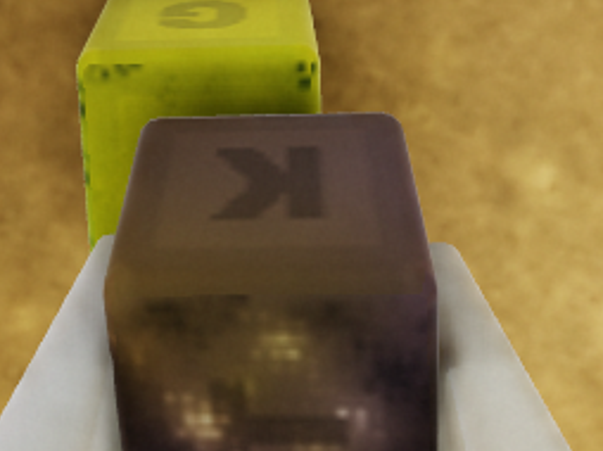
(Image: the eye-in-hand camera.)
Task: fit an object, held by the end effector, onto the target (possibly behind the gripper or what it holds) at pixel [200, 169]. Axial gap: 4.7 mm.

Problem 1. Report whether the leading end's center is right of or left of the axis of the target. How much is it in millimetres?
11.2 mm right
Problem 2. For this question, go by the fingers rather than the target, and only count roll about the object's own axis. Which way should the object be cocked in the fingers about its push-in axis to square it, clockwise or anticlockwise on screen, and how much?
clockwise, 3°
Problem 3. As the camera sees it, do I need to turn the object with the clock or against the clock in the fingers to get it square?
with
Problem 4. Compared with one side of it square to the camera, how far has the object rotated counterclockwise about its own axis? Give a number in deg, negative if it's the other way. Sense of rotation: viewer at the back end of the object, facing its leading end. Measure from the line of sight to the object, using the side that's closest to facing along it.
3
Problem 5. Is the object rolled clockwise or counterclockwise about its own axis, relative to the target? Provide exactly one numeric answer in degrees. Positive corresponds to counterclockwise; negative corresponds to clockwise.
1
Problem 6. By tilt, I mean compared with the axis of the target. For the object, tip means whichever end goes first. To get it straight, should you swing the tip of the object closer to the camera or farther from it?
farther
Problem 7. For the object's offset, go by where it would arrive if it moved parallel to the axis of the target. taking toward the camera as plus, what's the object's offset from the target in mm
-4.7 mm
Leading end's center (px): (275, 218)
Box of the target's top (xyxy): [76, 54, 322, 278]
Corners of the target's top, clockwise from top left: (76, 60), (315, 54), (322, 275), (92, 278)
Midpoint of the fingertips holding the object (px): (275, 291)
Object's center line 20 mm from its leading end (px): (275, 316)
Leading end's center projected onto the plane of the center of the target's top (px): (274, 202)
